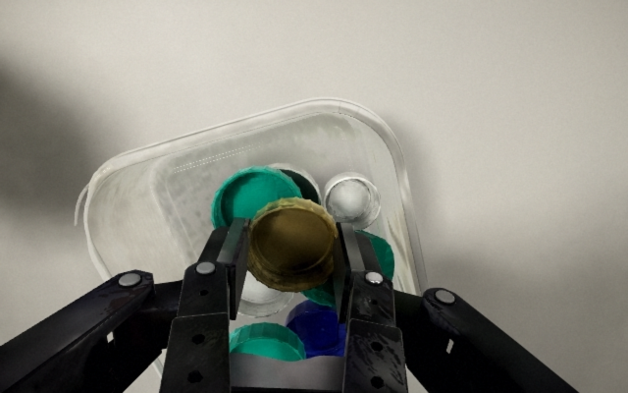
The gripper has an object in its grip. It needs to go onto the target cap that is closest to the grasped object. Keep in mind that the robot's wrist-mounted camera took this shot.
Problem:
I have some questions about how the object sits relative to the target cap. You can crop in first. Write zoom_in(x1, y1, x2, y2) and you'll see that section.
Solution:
zoom_in(120, 60, 390, 330)
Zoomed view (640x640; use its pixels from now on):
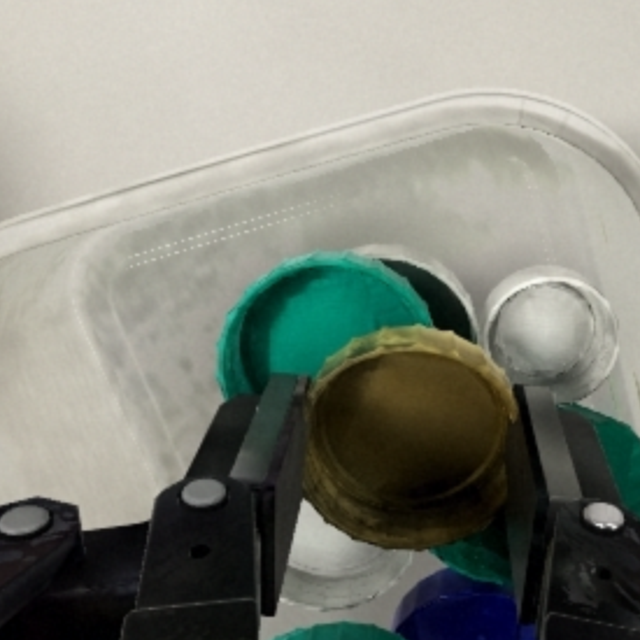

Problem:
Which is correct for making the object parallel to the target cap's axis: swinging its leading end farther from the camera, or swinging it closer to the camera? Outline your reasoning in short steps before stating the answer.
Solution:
If it were straight, the object would be seen about 25° from end-on
It's seen about 29° from end-on
Its rear end leans 29 - 25 = 4° farther from the camera, so its leading end points closer to the camera
Final answer: Farther

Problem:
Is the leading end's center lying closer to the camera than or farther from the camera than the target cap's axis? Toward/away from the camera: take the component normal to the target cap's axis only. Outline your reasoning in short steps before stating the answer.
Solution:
Leading end at (411, 422), target cap at (328, 369)
Gap along the axis ≈ 1.8 mm
Pushed straight on, it lands at (411, 418)
Its miss has a component of 34.0 px farther from the camera
Scale that way ≈ 5.03 px/mm
Offset = 34.0 / 5.03 = 6.8 mm
Final answer: Farther

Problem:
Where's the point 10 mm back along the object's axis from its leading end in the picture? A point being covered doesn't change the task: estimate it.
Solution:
(410, 450)

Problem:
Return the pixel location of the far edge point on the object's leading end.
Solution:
(392, 512)

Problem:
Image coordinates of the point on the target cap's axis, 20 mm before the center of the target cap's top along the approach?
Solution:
(312, 415)

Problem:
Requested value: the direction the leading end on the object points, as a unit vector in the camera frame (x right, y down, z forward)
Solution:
[-0.04, -0.36, 0.93]

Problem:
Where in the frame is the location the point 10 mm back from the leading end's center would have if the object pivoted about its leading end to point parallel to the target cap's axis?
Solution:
(410, 447)
